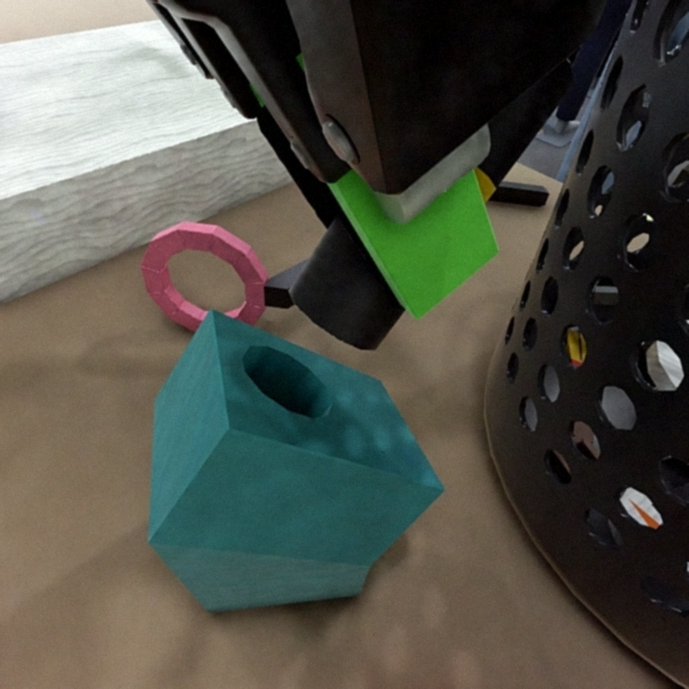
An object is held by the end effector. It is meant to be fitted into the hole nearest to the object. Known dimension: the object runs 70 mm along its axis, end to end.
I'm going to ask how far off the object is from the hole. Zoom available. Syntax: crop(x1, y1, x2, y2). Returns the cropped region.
crop(150, 240, 410, 500)
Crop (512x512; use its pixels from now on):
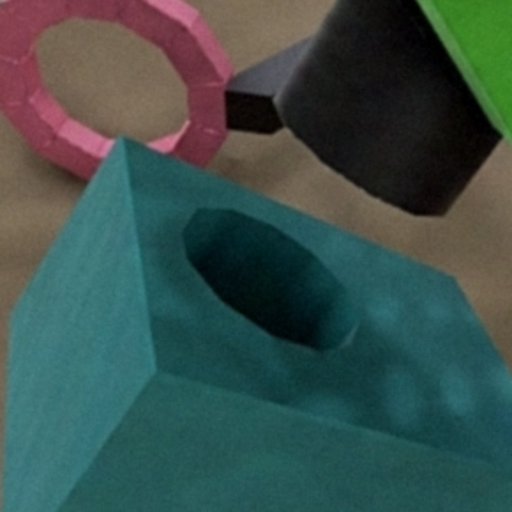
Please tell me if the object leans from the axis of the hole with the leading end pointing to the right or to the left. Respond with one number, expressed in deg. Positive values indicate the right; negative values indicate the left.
1
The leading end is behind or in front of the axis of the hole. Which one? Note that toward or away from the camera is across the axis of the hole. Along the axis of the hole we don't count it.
Behind
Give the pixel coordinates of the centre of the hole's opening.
(273, 275)
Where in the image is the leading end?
(361, 154)
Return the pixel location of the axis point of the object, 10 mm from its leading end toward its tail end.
(405, 90)
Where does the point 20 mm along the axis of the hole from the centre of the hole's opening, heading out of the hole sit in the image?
(358, 157)
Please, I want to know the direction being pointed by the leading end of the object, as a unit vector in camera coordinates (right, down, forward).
[-0.56, 0.77, 0.30]
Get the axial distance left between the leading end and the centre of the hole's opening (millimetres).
19.3
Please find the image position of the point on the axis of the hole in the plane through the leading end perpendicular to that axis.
(355, 161)
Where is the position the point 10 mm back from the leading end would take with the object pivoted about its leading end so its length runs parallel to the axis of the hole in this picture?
(406, 92)
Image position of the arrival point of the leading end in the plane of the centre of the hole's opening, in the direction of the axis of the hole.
(281, 263)
